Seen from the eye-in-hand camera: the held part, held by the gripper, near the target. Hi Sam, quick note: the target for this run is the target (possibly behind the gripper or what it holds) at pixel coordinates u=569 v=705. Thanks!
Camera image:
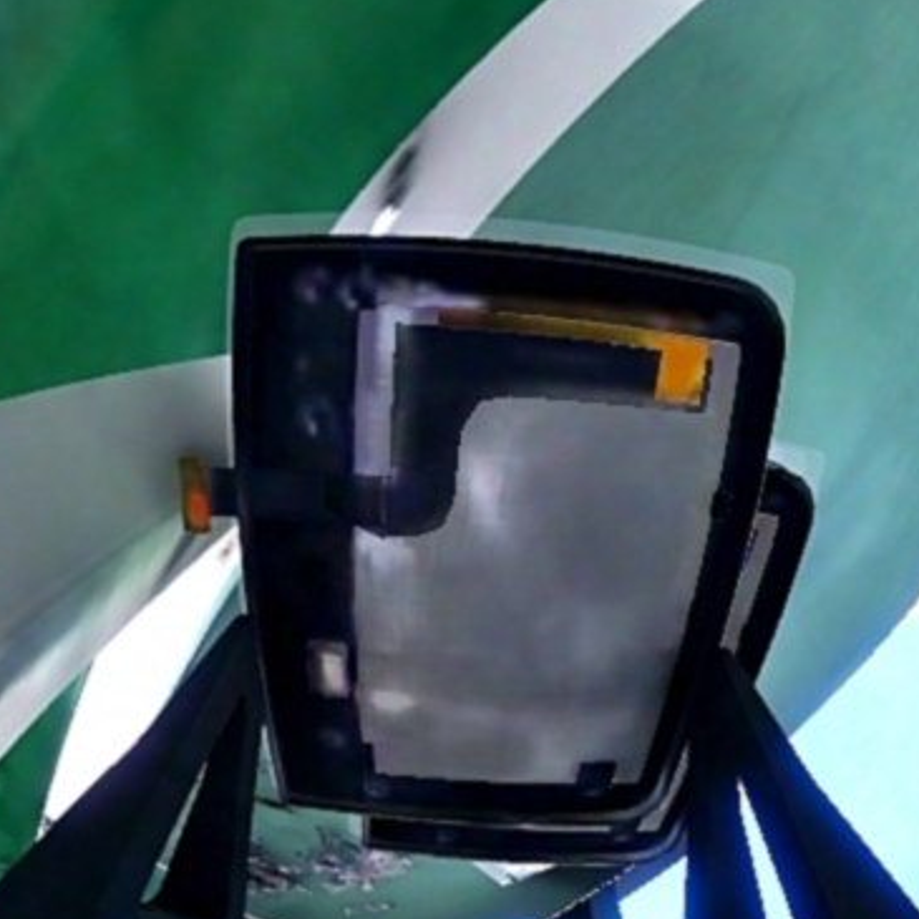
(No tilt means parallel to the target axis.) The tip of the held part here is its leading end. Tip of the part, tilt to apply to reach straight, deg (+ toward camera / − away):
-2°

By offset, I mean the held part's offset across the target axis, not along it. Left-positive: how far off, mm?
12.0 mm

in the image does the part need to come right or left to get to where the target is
right

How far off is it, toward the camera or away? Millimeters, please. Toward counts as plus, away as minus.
+35.5 mm

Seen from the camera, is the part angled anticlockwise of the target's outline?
Yes

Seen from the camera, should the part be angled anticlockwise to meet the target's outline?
No
